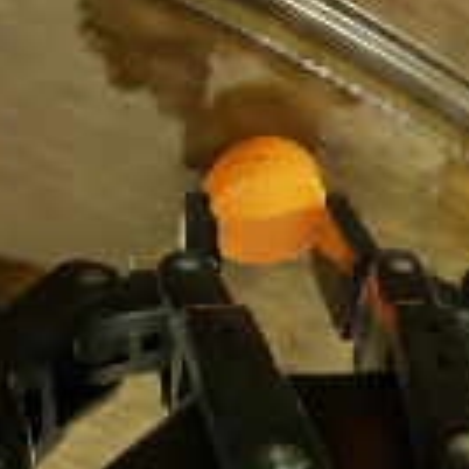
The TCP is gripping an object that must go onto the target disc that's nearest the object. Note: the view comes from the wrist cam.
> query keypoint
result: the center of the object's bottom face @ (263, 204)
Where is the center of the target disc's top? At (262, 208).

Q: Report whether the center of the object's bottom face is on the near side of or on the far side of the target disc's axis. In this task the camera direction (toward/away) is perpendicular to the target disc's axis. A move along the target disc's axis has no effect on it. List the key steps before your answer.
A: Leading end at (263, 204), target disc at (262, 208)
Gap along the axis ≈ 3.4 mm
Pushed straight on, it lands at (262, 197)
Its miss has a component of 11.5 px to the near side
Scale that way ≈ 3.08 px/mm
Offset = 11.5 / 3.08 = 3.7 mm
So: near side
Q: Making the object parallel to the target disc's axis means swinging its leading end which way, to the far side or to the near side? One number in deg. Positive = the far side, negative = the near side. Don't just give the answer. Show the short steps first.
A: If it were straight, the object would be seen about 35° from end-on
It's seen about 44° from end-on
Its rear end leans 44 - 35 = 9° to the far side, so its leading end points to the near side
So: +9
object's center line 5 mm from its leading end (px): (265, 217)
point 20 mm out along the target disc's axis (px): (270, 256)
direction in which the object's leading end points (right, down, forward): [0.05, -0.64, 0.77]
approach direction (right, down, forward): [0.07, -0.52, 0.85]
